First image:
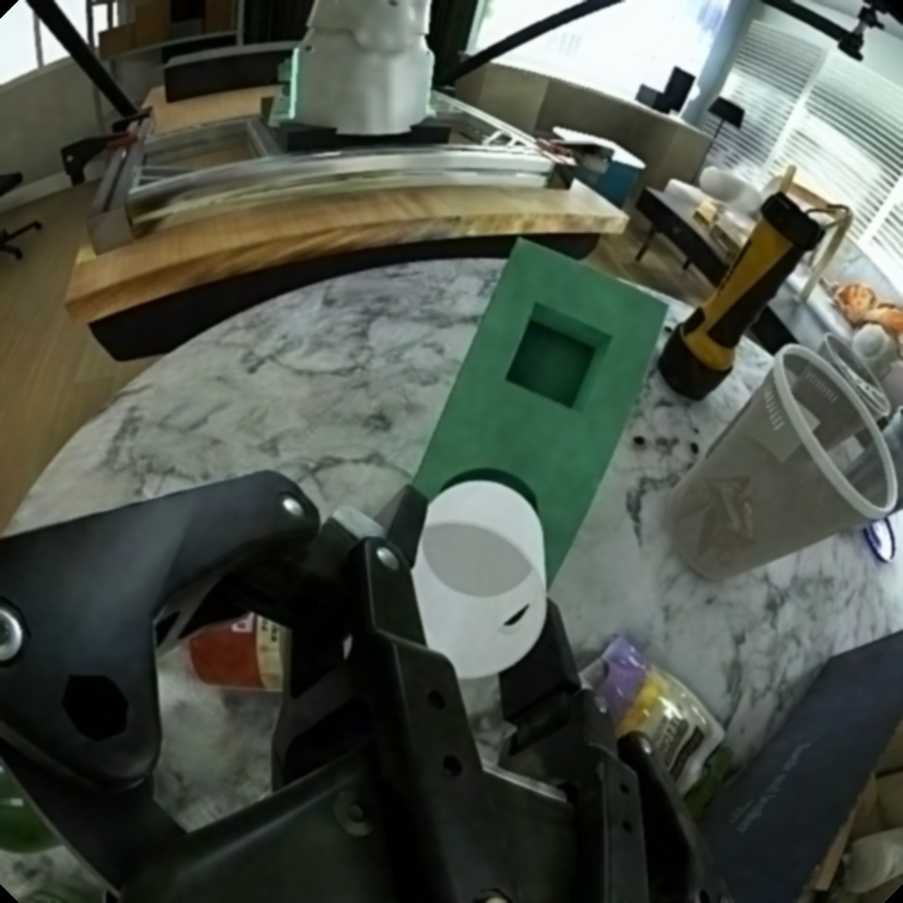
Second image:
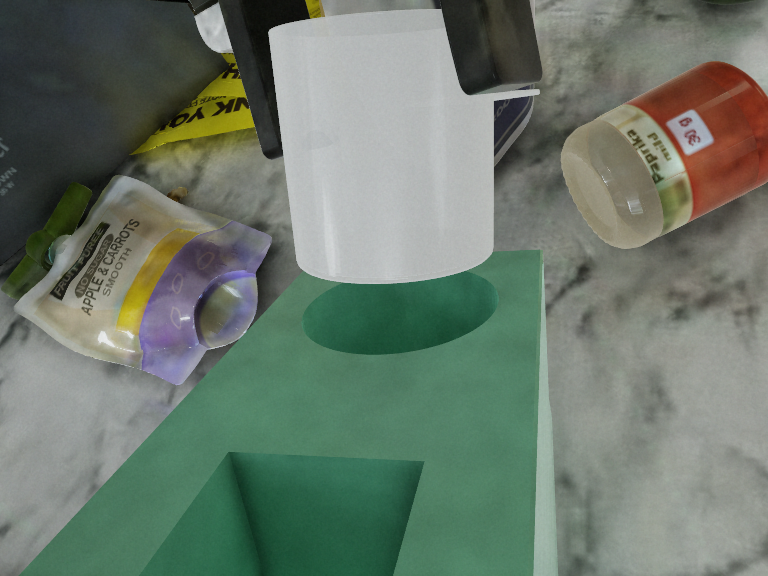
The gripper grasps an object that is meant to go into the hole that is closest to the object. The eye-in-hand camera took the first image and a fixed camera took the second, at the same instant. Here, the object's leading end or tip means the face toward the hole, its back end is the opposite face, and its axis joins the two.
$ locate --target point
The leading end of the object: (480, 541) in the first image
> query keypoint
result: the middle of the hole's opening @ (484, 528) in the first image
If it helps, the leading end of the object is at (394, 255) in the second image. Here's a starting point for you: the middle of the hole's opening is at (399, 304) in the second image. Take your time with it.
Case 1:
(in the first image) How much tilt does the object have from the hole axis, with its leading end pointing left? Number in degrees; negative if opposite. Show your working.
Leading end at (480, 541)
30 mm back along its center line: (467, 575)
If it were straight, that would be at (476, 569)
The difference has a component of 8.4 px left
At about 3.42 px/mm, that's 8.4 / 3.42 = 2.5 mm
Its back end leans asin(2.5 / 30) = 5° that way, so its leading end points right
So: -5
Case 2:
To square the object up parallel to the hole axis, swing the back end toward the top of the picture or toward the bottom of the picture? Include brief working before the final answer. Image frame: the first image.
Leading end at (480, 541)
30 mm back along its center line: (467, 575)
If it were straight, that would be at (476, 569)
The difference has a component of 6.8 px toward the bottom of the picture
At about 3.17 px/mm, that's 6.8 / 3.17 = 2.1 mm
Its back end leans asin(2.1 / 30) = 4° that way, so its leading end points toward the top of the picture
So: up
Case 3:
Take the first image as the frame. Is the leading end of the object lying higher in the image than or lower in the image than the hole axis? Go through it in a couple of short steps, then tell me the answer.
Leading end at (480, 541), hole at (484, 528)
Gap along the axis ≈ 11.5 mm
Pushed straight in, it lands at (481, 533)
Its miss has a component of 4.4 px toward the bottom of the picture
Scale that way ≈ 2.51 px/mm
Offset = 4.4 / 2.51 = 1.8 mm
So: lower
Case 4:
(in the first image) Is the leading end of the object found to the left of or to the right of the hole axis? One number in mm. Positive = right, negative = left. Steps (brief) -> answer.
Leading end at (480, 541), hole at (484, 528)
Gap along the axis ≈ 11.5 mm
Pushed straight in, it lands at (481, 533)
Its miss has a component of 2.3 px left
Scale that way ≈ 2.6 px/mm
Offset = 2.3 / 2.6 = 0.9 mm
So: -0.9
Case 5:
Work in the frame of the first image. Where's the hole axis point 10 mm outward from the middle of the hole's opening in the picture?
(483, 535)
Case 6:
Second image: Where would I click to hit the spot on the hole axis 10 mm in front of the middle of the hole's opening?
(393, 264)
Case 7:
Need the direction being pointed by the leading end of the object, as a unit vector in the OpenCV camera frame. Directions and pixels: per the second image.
[0.07, 0.95, 0.31]
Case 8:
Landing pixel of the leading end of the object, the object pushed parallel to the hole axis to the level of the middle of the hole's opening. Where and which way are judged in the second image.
(401, 300)
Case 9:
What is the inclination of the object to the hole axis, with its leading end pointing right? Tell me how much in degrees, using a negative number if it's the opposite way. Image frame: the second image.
-4
